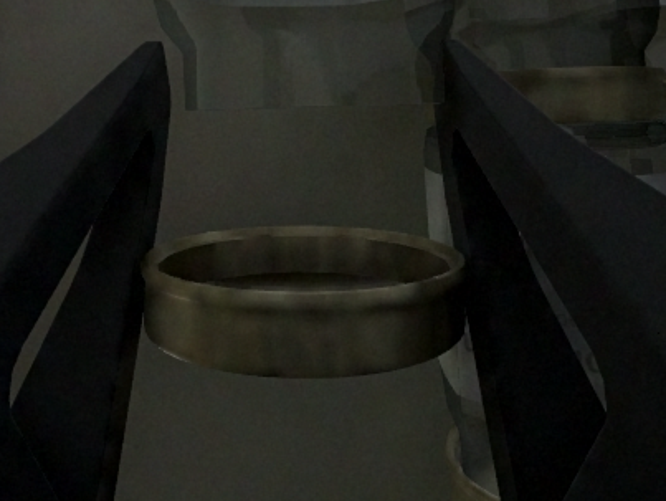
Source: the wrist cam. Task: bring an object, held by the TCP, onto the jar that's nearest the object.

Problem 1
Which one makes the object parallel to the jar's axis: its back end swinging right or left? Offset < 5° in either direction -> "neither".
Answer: neither
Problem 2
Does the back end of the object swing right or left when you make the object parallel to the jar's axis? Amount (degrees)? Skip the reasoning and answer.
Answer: Right, 1.2°
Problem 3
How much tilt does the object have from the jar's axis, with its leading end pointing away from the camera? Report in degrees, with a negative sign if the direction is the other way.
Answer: -0.1
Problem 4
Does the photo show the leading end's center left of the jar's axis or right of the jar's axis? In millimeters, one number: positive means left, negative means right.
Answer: 2
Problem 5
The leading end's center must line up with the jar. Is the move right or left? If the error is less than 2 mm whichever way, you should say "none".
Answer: Right
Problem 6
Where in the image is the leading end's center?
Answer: (302, 251)
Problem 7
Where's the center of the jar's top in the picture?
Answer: (313, 107)
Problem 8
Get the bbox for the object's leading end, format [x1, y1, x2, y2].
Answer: [141, 225, 467, 293]
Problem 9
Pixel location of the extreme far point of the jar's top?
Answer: (312, 107)
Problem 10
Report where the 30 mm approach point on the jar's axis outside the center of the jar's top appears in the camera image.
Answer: (320, 310)
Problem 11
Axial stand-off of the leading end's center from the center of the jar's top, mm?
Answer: 21 mm
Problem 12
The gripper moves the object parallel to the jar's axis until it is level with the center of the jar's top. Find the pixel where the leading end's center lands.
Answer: (298, 107)
